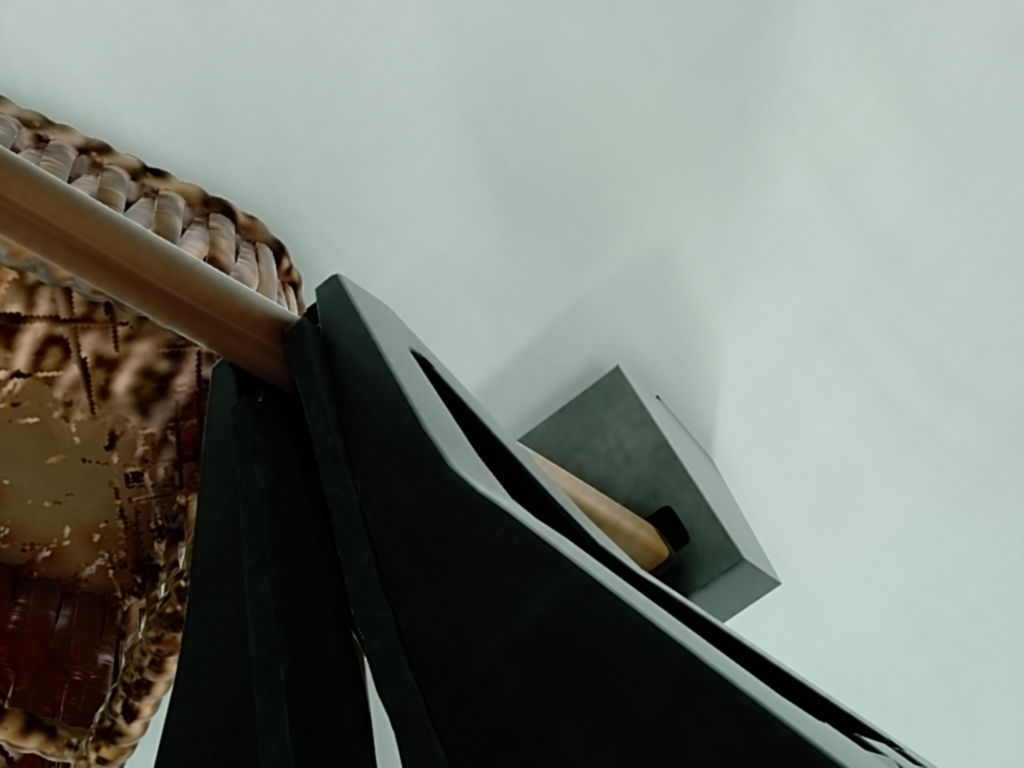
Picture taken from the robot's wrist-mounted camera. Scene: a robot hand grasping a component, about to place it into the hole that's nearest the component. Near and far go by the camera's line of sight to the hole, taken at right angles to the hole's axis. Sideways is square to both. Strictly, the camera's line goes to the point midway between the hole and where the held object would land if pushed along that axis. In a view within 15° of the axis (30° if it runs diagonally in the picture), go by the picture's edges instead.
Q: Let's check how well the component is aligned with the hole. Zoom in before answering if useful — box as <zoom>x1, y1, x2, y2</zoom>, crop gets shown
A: <zoom>570, 460, 730, 620</zoom>
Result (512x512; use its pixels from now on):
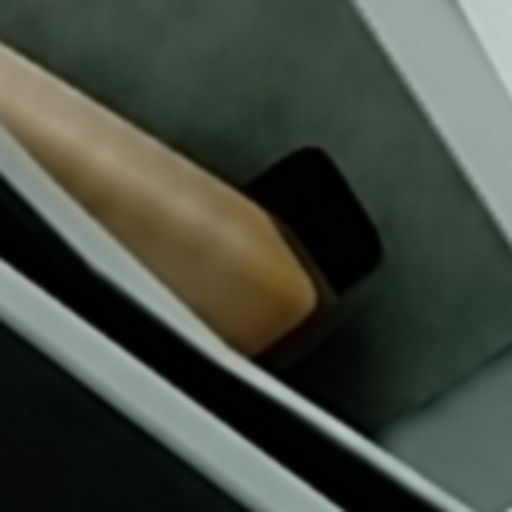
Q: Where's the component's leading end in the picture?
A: (264,307)
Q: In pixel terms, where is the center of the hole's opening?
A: (293,237)
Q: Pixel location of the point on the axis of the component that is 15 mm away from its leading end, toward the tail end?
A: (166,252)
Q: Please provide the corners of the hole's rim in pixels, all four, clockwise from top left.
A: (197,219), (316,135), (392,255), (270,340)
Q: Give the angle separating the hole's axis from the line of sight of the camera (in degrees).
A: 23°
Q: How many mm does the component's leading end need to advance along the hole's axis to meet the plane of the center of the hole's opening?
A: 3.5 mm
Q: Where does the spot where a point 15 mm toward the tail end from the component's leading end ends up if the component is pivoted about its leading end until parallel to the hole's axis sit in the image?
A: (161,249)
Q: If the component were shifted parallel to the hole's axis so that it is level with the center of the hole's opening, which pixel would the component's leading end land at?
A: (286,319)
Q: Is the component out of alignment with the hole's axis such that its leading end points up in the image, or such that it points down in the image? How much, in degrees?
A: 0°
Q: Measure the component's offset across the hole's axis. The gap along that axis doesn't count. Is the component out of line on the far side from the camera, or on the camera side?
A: On the camera side, 2.1 mm.
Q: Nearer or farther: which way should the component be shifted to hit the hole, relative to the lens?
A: Farther
